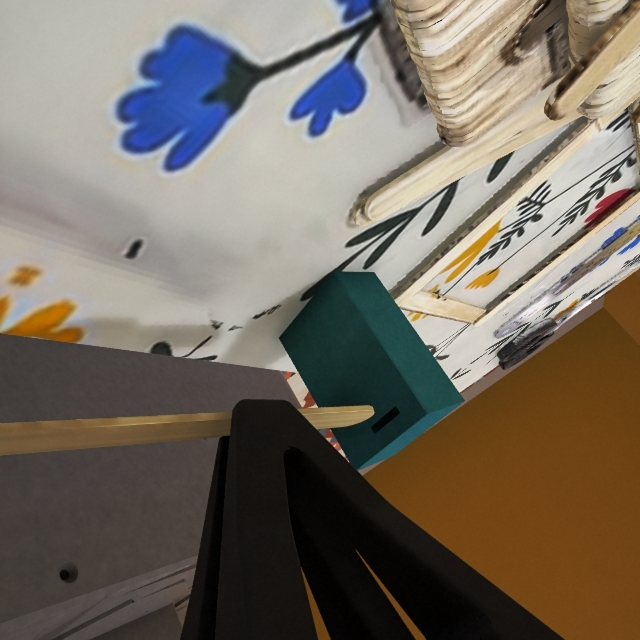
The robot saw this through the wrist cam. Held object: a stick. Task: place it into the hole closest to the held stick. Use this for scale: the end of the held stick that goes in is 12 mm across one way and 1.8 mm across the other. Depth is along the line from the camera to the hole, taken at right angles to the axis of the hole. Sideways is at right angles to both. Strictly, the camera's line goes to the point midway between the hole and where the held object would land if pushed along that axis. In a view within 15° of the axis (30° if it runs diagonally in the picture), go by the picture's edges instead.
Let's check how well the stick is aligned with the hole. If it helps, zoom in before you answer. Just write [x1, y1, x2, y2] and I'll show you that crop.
[280, 310, 430, 460]
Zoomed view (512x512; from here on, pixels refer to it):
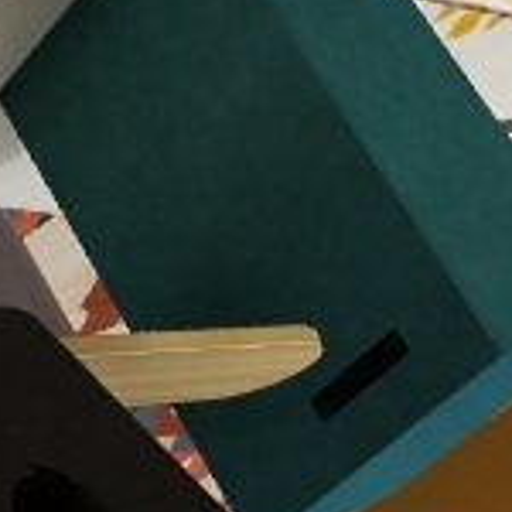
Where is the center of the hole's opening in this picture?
[358, 376]
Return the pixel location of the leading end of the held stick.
[301, 359]
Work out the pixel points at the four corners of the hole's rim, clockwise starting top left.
[308, 400], [395, 326], [410, 351], [322, 424]
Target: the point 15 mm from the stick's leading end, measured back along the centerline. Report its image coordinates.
[167, 368]
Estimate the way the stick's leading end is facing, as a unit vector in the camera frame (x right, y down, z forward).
[0.77, 0.07, 0.64]
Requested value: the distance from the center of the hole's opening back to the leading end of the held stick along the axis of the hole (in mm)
10 mm
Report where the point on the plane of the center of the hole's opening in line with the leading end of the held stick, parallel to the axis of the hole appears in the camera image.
[370, 338]
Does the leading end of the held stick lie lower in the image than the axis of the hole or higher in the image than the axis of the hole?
higher
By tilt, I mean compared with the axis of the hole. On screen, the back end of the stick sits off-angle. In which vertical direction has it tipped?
Up
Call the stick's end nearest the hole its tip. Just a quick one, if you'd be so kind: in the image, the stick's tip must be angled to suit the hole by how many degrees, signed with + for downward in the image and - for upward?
-9°
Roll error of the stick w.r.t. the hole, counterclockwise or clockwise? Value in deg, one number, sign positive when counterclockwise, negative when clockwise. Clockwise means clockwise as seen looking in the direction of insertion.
-8
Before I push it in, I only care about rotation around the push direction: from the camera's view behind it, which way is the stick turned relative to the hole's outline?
Clockwise
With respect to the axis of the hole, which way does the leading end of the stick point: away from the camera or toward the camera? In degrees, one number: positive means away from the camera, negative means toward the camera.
-4
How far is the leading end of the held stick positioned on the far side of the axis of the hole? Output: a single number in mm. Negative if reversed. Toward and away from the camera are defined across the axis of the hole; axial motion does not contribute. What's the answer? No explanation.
-3
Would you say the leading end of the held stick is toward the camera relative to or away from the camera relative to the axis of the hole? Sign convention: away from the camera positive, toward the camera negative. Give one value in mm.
-3
